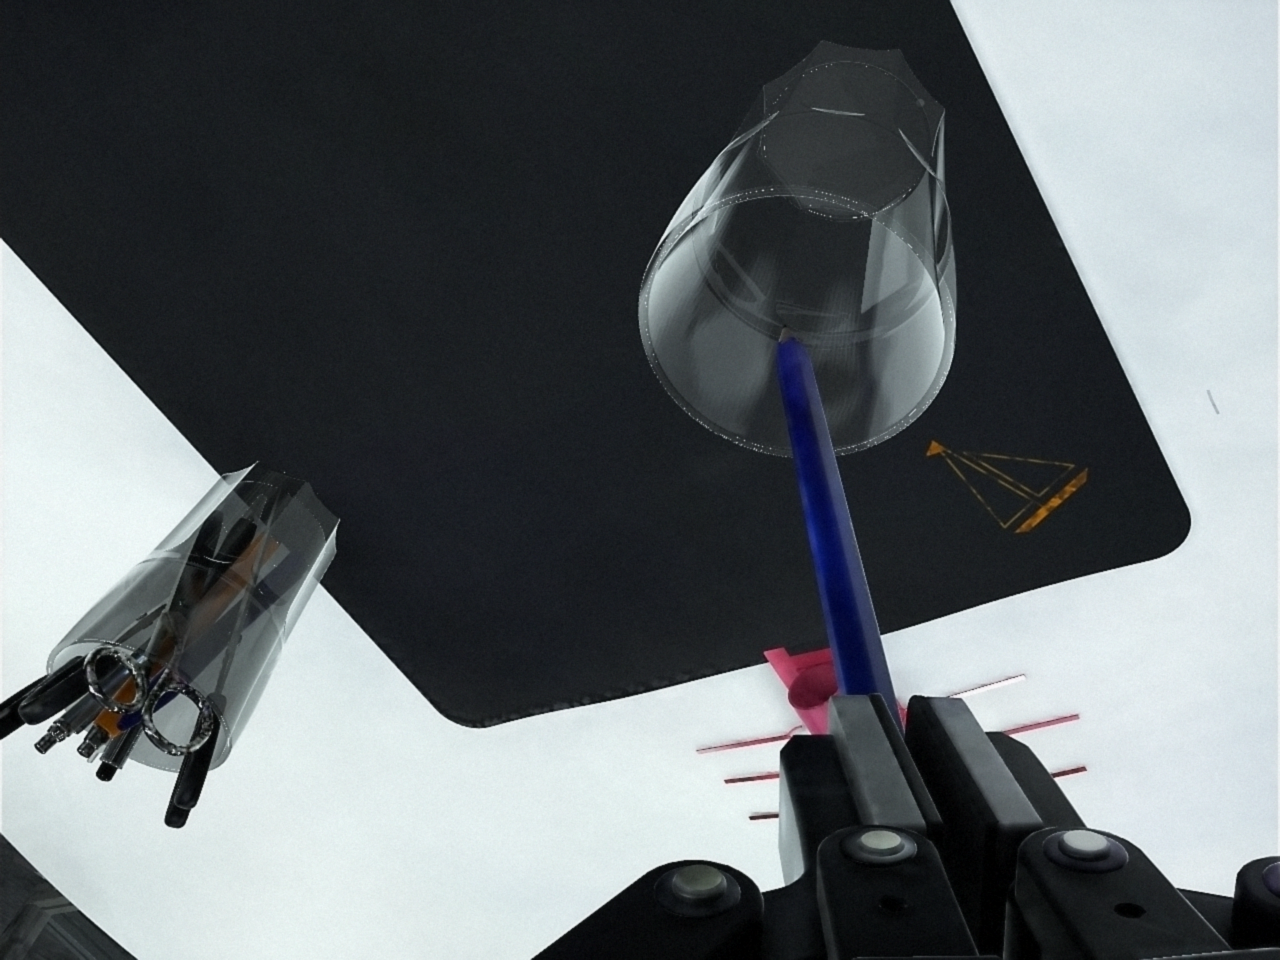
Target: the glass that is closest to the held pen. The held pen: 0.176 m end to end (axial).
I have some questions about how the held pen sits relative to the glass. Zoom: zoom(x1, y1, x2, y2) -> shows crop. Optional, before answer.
zoom(550, 30, 1110, 590)
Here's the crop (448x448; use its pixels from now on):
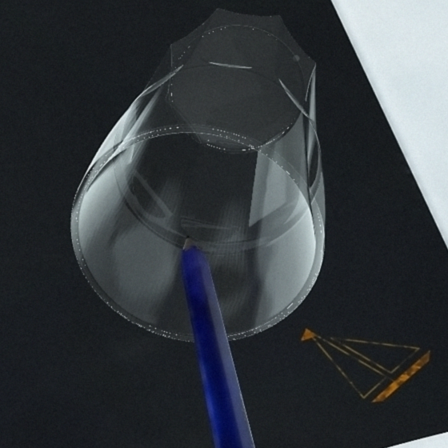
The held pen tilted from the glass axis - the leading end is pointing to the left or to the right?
left
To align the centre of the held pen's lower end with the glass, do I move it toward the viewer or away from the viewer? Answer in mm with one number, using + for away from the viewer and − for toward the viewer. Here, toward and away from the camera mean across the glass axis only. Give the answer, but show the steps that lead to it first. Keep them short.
Leading end at (187, 236), glass at (193, 243)
Gap along the axis ≈ 4.2 mm
Pushed straight in, it lands at (189, 228)
Its miss has a component of 12.6 px toward the viewer
Scale that way ≈ 2.78 px/mm
Offset = 12.6 / 2.78 = 4.5 mm
Answer: 4.5
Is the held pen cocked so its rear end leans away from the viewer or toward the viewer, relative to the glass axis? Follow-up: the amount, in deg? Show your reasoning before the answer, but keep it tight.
Leading end at (187, 236)
50 mm back along its center line: (204, 311)
If it were straight, that would be at (158, 336)
The difference has a component of 31.6 px toward the viewer
At about 3.03 px/mm, that's 31.6 / 3.03 = 10.4 mm
Its rear end leans asin(10.4 / 50) = 12° that way, so its leading end points away from the viewer
Answer: toward, 12°
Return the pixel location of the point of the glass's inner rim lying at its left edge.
(78, 211)
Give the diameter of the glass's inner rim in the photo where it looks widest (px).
240 px
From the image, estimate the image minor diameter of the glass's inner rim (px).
201 px
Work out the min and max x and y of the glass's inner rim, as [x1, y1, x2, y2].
[77, 134, 315, 337]
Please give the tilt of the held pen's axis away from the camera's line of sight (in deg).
23°
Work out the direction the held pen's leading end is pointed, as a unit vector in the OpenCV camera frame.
[0.01, -0.50, 0.87]
